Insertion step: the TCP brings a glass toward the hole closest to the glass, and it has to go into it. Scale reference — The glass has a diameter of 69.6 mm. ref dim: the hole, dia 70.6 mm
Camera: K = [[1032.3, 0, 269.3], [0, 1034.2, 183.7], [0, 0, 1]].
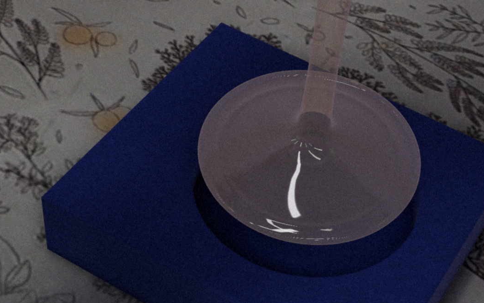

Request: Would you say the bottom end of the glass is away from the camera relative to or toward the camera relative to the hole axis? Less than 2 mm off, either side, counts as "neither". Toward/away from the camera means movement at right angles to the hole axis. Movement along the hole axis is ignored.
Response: away
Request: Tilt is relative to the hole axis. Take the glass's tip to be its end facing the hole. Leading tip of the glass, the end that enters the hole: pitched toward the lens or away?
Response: Away
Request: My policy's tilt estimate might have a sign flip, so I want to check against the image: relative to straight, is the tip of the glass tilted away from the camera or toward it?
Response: The tip is tilted away from the camera.
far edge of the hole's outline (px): (320, 106)
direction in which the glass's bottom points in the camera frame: [-0.07, 0.62, 0.78]
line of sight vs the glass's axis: 40.3 degrees
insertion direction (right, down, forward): [-0.09, 0.66, 0.74]
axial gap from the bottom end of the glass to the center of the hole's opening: 3.5 mm
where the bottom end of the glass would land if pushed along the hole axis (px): (308, 162)
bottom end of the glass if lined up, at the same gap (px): (308, 177)
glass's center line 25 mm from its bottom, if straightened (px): (319, 97)
